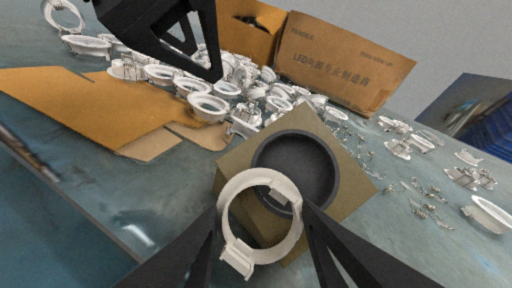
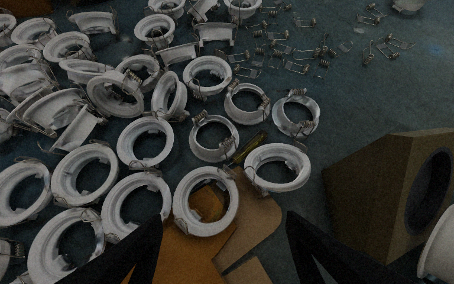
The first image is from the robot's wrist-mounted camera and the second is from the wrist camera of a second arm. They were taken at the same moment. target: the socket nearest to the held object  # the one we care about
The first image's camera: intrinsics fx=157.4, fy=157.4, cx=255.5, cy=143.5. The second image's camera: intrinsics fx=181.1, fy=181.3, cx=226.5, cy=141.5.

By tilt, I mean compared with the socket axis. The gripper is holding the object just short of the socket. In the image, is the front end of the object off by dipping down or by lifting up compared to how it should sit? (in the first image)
up
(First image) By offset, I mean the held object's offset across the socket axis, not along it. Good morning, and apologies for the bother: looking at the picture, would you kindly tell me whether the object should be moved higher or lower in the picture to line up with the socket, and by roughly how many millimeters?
Higher, by 28 mm
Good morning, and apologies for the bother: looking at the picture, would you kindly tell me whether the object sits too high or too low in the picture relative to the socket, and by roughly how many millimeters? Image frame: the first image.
Too low, by 28 mm
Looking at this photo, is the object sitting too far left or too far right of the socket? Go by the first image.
It's sitting too far left.
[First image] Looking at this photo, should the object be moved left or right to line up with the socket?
It should be moved right.
